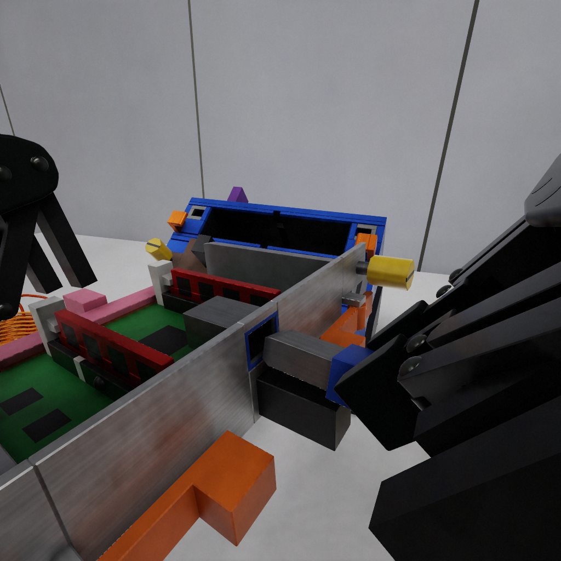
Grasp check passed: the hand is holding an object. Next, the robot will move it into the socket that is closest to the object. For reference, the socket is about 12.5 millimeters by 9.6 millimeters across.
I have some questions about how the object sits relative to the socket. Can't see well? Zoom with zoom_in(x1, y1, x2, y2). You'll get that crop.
zoom_in(230, 280, 380, 430)
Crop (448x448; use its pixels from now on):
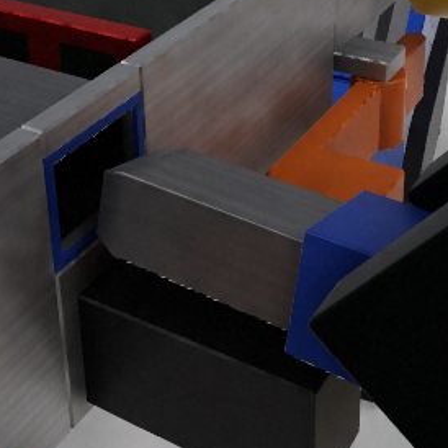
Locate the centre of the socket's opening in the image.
(101, 179)
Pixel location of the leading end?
(126, 190)
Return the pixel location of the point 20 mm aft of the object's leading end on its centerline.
(296, 255)
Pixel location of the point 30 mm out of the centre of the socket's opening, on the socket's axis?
(362, 267)
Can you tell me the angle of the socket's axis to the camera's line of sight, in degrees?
57 degrees
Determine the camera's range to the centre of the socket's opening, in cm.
10.6 cm
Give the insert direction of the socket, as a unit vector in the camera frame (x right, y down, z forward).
[-0.83, -0.17, 0.54]
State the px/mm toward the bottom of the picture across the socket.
9.4
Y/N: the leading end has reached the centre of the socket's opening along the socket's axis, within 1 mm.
no
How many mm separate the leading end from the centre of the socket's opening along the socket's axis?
3.3 mm
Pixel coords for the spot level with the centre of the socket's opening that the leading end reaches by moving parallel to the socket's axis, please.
(102, 182)
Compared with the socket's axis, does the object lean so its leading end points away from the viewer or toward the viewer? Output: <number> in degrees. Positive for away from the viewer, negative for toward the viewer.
-1
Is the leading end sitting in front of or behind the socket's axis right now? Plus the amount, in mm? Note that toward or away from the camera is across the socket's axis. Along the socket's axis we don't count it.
behind, 0.4 mm
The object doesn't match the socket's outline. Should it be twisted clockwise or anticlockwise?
anticlockwise
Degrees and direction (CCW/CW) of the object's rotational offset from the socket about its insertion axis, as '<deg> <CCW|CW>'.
14 CW
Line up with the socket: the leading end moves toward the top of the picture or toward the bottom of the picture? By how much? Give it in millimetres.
up, 0.2 mm
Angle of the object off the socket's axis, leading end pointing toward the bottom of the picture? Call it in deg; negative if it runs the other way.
-2
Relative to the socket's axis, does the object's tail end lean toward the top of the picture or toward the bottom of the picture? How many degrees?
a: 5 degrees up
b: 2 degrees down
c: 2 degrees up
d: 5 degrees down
b
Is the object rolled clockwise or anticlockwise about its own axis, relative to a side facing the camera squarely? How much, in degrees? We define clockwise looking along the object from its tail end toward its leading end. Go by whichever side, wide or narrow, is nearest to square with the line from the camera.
anticlockwise, 26 degrees
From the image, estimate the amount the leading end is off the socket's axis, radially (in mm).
0.4 mm
